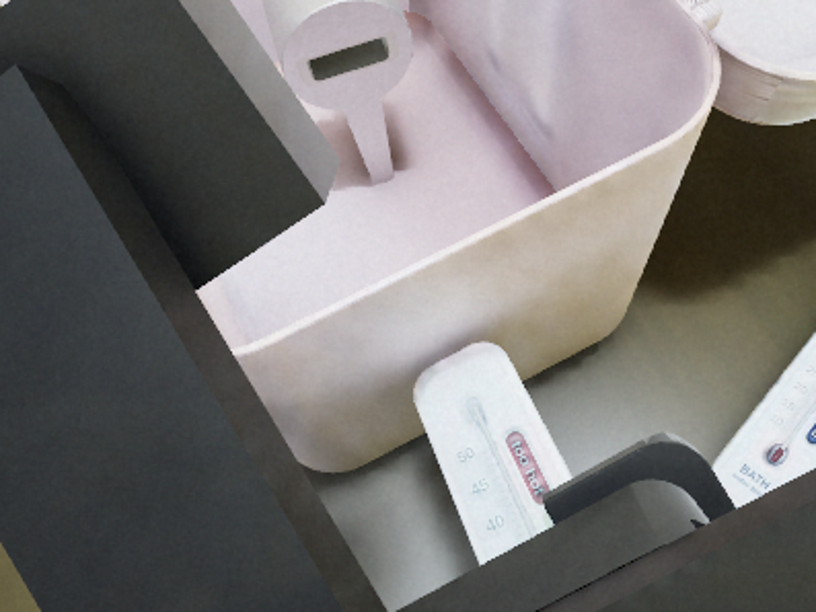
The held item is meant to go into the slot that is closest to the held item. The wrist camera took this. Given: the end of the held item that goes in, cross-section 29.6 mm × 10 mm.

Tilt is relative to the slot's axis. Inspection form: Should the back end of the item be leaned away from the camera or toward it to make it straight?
The back end should be leaned 13° away from the camera.

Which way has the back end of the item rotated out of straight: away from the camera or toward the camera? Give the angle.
Toward the camera, 13°

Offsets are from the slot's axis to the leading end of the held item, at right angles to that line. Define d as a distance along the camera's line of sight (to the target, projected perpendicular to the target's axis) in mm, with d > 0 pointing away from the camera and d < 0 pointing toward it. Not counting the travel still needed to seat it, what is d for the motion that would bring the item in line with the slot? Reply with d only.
-1.6

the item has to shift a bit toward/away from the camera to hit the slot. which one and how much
toward, 1.6 mm

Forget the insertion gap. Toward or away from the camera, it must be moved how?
Toward the camera

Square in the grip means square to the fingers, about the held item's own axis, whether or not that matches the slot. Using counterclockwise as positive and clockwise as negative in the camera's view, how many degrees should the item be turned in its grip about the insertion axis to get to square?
+5°

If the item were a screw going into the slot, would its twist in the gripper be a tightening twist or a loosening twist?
It would be a tightening twist of 5 degrees.

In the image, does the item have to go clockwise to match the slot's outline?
Yes.

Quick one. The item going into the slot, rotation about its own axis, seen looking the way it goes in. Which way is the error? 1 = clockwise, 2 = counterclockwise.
2

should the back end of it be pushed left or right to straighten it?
left

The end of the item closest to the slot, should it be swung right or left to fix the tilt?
It should be swung right.

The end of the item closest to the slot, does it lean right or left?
It leans left.
